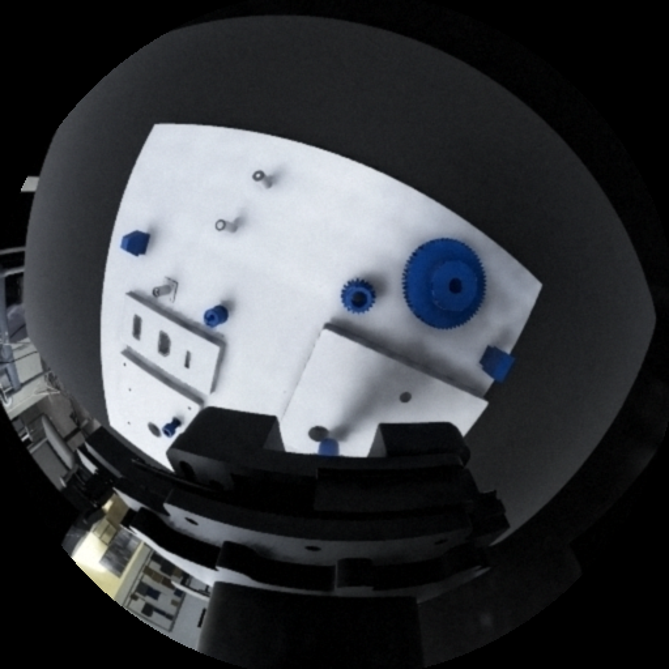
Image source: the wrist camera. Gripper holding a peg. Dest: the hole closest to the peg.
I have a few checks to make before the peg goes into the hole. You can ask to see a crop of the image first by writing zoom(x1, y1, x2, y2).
zoom(240, 410, 380, 550)
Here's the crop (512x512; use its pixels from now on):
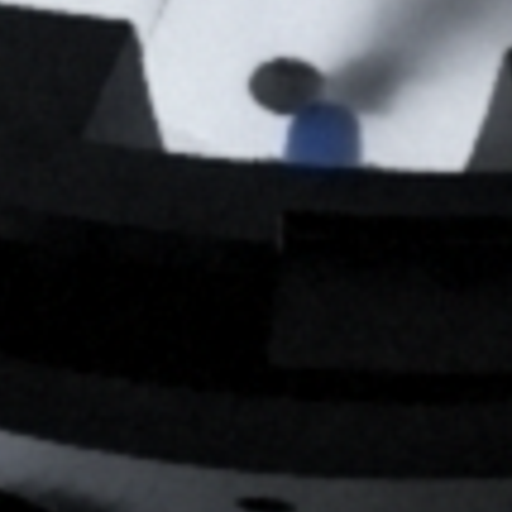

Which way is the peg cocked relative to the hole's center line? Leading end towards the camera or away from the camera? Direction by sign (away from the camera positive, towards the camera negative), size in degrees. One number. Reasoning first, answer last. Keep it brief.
If it were straight, the peg would be seen about 44° from end-on
It's seen about 24° from end-on
Its back end leans 44 - 24 = 20° towards the camera, so its leading end points away from the camera
Answer: 20

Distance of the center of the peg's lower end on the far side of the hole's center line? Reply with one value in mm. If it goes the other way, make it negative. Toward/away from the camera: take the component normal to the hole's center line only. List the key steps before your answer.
Leading end at (324, 134), hole at (288, 88)
Gap along the axis ≈ 7.9 mm
Pushed straight in, it lands at (326, 110)
Its miss has a component of 18.2 px away from the camera
Scale that way ≈ 3.33 px/mm
Offset = 18.2 / 3.33 = 5.5 mm
Answer: 5.5

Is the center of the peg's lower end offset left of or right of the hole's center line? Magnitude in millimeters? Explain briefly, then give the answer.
Leading end at (324, 134), hole at (288, 88)
Gap along the axis ≈ 7.9 mm
Pushed straight in, it lands at (326, 110)
Its miss has a component of 40.6 px right
Scale that way ≈ 4.61 px/mm
Offset = 40.6 / 4.61 = 8.8 mm
Answer: Right, 8.8 mm
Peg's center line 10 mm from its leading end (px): (322, 154)
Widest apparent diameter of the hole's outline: 78 px
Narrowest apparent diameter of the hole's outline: 57 px
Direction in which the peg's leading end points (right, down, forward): [0.01, 0.06, 1.00]
